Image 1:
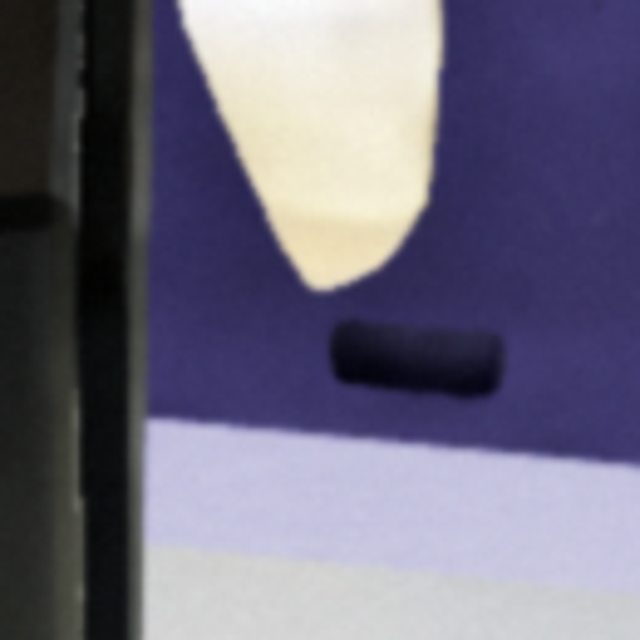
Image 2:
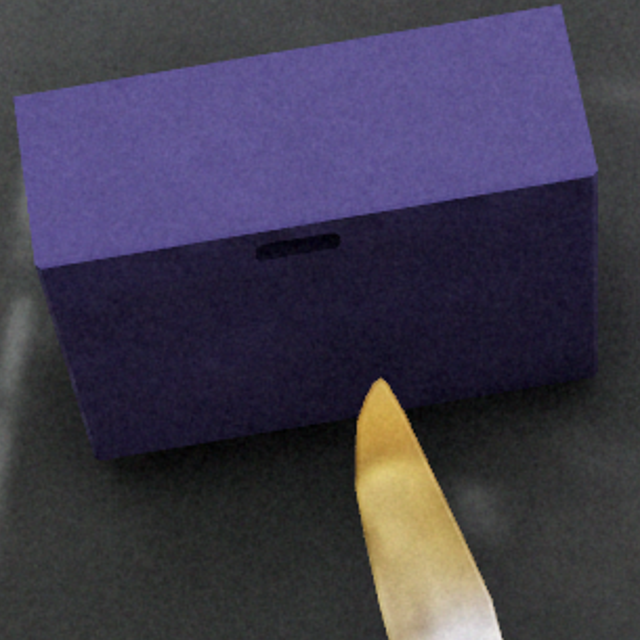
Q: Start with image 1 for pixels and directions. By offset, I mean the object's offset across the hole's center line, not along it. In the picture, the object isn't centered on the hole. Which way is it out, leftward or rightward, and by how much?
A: Leftward, 5.5 mm
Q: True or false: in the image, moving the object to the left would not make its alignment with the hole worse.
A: False
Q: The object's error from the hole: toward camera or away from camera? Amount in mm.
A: Toward camera, 4.3 mm.
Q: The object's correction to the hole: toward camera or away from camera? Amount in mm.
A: Away from camera, 4.3 mm.
